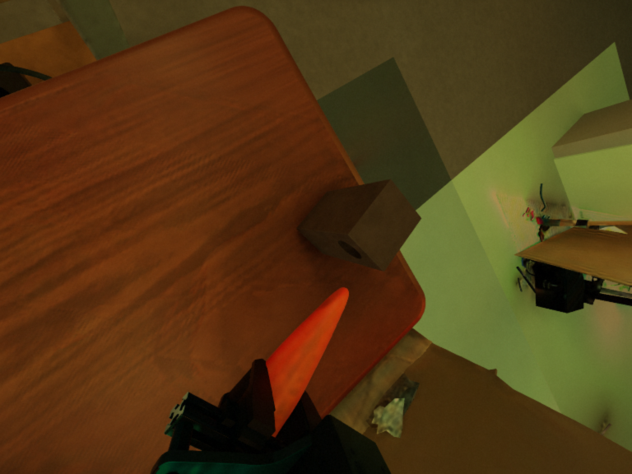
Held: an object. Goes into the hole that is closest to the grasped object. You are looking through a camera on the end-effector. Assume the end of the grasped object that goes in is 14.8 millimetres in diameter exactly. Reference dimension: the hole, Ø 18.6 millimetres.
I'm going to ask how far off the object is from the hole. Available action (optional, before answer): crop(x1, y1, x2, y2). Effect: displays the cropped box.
crop(270, 200, 420, 350)
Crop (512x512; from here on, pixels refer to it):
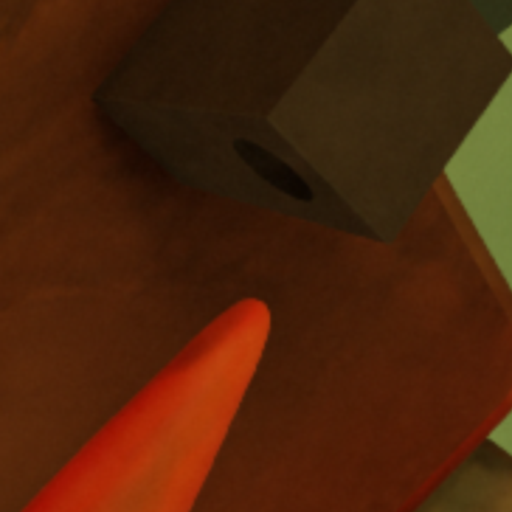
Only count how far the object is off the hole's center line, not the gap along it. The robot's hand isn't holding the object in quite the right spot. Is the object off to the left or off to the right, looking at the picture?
It's off to the right.
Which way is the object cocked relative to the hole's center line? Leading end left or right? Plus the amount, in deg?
0.4° left
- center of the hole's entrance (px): (272, 170)
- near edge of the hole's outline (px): (278, 158)
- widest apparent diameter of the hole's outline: 99 px
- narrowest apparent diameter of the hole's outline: 26 px
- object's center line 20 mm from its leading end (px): (196, 394)
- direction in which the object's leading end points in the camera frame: [0.61, -0.76, 0.24]
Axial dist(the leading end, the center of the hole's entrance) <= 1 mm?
no
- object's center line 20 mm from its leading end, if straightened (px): (195, 393)
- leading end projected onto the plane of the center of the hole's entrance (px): (329, 210)
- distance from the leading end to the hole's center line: 13.0 mm
